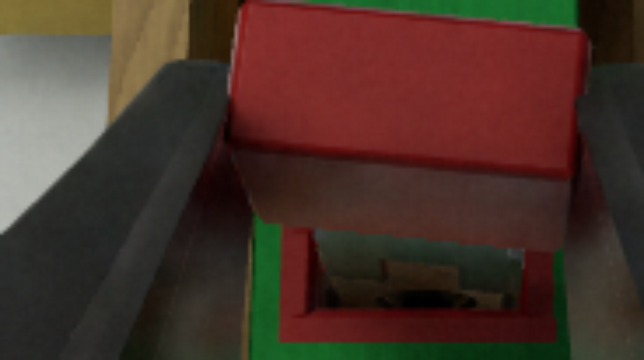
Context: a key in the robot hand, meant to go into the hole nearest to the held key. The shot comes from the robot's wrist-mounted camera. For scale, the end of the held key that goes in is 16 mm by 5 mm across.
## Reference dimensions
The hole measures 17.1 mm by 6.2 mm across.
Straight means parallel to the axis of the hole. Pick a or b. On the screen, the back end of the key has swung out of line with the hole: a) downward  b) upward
a

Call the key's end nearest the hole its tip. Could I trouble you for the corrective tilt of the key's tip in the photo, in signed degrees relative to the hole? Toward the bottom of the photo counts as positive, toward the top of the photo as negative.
+2°

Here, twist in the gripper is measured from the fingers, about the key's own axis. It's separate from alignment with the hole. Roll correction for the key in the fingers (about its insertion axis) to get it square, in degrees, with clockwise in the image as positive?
-5°

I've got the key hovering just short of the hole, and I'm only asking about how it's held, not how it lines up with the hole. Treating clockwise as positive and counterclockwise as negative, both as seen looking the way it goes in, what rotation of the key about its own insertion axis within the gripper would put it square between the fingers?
-5°

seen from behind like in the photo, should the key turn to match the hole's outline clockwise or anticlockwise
anticlockwise

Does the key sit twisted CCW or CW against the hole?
It sits twisted 6° CW.

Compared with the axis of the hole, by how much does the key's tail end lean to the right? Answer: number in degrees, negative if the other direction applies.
+1

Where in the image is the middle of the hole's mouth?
(416, 272)

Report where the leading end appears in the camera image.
(426, 266)

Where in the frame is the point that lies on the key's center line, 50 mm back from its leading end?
(407, 94)

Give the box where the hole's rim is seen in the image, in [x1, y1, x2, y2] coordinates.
[311, 234, 521, 310]

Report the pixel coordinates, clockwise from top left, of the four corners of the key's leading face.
(342, 237), (514, 255), (510, 294), (337, 277)

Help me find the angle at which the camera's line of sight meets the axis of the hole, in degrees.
15°

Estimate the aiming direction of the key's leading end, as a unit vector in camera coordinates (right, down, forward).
[0.05, 0.31, 0.95]

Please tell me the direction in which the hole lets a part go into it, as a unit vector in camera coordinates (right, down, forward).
[0.06, 0.35, 0.93]

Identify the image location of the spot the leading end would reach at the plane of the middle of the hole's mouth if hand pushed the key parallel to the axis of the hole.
(427, 272)

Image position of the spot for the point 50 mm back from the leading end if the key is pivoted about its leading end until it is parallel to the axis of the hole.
(392, 62)
